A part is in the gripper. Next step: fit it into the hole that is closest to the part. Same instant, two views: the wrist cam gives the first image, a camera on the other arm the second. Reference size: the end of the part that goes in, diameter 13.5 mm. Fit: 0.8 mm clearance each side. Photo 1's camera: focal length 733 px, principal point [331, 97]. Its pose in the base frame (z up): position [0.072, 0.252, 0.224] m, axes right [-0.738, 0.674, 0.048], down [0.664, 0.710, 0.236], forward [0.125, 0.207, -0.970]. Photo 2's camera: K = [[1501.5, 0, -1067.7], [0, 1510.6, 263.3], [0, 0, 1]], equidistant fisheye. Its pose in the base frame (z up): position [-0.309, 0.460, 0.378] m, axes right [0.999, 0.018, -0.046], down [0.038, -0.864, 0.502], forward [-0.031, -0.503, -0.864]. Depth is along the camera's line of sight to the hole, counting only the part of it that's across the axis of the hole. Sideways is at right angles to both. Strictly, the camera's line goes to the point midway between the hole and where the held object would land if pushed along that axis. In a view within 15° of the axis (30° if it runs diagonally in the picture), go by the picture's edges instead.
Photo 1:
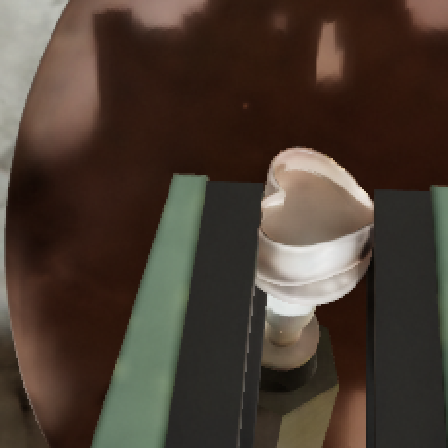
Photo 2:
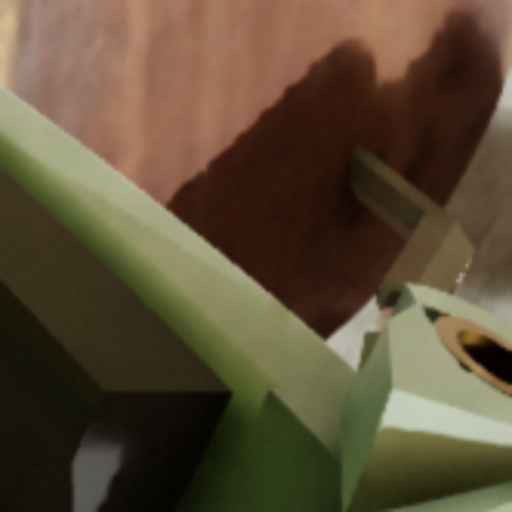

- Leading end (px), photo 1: [280, 334]
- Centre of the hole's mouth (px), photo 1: [275, 355]
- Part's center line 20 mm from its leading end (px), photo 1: [294, 279]
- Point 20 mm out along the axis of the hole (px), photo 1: [292, 275]
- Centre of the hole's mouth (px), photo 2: [403, 310]
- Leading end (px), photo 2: [395, 321]
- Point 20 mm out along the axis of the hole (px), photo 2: [375, 353]
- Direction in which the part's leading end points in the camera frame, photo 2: [0.69, -0.70, 0.20]
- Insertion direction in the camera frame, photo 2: [0.77, -0.63, -0.06]
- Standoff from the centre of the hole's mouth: 5.5 mm
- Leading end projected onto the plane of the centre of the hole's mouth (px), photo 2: [403, 310]
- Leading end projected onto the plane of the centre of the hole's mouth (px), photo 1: [276, 355]
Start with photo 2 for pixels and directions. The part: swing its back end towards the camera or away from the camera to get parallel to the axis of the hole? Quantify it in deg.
7 degrees away
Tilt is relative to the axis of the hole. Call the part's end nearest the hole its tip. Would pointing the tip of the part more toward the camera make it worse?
No
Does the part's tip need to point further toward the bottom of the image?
Yes
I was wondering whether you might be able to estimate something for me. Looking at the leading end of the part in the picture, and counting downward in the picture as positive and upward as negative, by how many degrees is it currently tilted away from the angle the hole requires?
-15°
